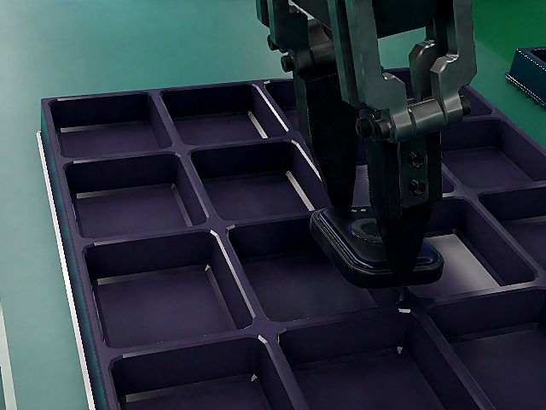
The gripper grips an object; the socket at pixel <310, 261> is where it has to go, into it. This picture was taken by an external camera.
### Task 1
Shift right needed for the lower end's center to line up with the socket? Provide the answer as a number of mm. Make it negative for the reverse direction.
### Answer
-24.4

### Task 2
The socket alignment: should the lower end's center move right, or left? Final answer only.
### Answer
Left

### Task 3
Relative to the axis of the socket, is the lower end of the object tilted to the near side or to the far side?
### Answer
Near side

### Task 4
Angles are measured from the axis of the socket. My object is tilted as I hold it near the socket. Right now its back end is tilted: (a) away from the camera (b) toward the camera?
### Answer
a

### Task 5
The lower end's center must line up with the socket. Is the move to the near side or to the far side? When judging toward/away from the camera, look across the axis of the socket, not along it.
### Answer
Far side

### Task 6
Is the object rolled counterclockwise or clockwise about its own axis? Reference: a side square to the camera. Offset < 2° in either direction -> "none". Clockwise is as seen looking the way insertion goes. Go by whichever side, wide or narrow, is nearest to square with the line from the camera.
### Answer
Counterclockwise

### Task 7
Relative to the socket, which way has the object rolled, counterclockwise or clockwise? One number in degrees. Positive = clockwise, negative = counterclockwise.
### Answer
-1

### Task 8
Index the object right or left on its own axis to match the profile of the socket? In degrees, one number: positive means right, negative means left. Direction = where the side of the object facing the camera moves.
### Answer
-1
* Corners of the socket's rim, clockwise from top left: (222, 226), (344, 210), (408, 301), (268, 323)
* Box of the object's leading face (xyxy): [310, 221, 440, 291]
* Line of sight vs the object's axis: 62°
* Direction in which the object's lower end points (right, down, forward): [-0.10, 0.89, 0.44]
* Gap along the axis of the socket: 17.0 mm
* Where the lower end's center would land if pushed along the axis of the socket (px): (368, 289)
